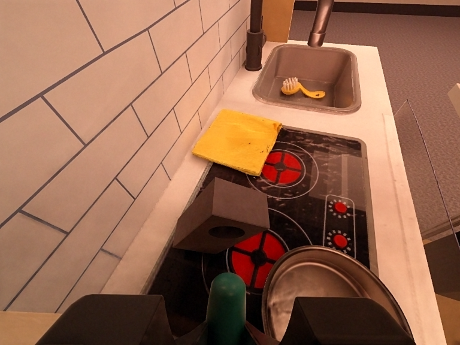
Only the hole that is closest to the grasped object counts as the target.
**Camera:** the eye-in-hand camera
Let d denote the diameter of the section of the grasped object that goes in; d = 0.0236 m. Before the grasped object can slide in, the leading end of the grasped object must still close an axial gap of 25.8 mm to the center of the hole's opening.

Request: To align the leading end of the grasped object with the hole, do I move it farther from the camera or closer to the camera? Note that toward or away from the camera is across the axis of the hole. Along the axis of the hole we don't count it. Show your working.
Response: Leading end at (228, 275), hole at (226, 232)
Gap along the axis ≈ 25.8 mm
Pushed straight in, it lands at (229, 235)
Its miss has a component of 2.4 px farther from the camera
Scale that way ≈ 0.47 px/mm
Offset = 2.4 / 0.47 = 5.1 mm
Final answer: Closer
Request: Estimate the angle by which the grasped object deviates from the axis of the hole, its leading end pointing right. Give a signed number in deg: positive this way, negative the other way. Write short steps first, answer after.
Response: Leading end at (228, 275)
30 mm back along its center line: (226, 323)
If it were straight, that would be at (227, 335)
The difference has a component of 0.7 px left
At about 1.67 px/mm, that's 0.7 / 1.67 = 0.4 mm
Its back end leans asin(0.4 / 30) = 1° that way, so its leading end points right
Final answer: 1
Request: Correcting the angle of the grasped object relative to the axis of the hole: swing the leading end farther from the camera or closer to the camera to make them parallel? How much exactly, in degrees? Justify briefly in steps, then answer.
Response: If it were straight, the grasped object would be seen about 82° from end-on
It's seen about 114° from end-on
Its back end leans 114 - 82 = 32° farther from the camera, so its leading end points closer to the camera
Final answer: Farther, 32°
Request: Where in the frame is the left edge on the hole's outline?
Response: (208, 232)
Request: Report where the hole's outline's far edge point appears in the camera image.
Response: (226, 238)
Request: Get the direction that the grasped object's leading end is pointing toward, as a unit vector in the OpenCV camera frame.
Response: [0.04, -1.00, 0.06]
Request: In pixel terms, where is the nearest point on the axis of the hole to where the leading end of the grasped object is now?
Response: (225, 273)
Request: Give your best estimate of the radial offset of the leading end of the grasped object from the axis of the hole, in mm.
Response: 5.6 mm
